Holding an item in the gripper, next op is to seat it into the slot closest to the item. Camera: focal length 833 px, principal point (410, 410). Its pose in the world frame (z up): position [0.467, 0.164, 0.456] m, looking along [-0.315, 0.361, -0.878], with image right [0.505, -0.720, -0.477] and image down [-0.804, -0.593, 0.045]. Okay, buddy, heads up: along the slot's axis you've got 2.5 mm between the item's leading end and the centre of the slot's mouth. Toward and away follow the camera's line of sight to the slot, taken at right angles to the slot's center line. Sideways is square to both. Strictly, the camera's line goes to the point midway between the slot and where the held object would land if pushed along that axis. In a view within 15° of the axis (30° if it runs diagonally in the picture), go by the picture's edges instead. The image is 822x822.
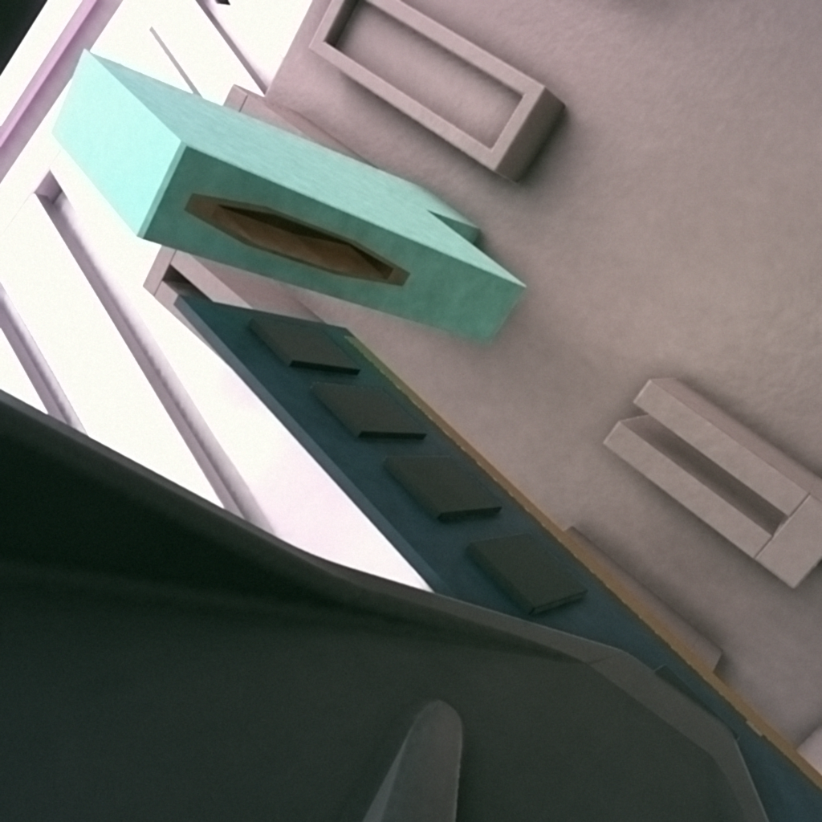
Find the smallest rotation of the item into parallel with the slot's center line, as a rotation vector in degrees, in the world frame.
[-7, 0, 1]
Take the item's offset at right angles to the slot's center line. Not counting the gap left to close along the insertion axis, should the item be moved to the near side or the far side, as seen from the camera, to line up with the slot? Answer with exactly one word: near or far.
near
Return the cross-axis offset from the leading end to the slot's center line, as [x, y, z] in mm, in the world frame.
[10.1, -0.7, -2.8]
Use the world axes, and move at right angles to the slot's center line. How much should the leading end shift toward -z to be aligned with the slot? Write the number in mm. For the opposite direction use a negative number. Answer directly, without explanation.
2.8
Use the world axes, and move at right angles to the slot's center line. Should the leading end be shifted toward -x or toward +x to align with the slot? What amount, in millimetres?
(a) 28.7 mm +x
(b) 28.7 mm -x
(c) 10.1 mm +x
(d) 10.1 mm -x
c
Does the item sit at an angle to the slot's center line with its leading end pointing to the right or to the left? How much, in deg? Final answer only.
left, 2 degrees
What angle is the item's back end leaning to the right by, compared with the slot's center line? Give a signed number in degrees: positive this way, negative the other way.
2
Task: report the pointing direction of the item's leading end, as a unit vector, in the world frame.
[0.02, 0.99, -0.14]
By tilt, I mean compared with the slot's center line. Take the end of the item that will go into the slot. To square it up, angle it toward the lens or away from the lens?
Away from the lens
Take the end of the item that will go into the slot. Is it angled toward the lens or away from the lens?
Toward the lens
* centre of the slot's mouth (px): (312, 245)
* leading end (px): (268, 317)
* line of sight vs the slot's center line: 43 degrees
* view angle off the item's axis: 50 degrees
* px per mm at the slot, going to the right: 7.7
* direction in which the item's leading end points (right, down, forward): [-0.64, -0.61, 0.47]
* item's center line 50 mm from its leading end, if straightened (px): (521, 591)
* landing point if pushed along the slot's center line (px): (259, 307)
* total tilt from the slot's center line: 7 degrees
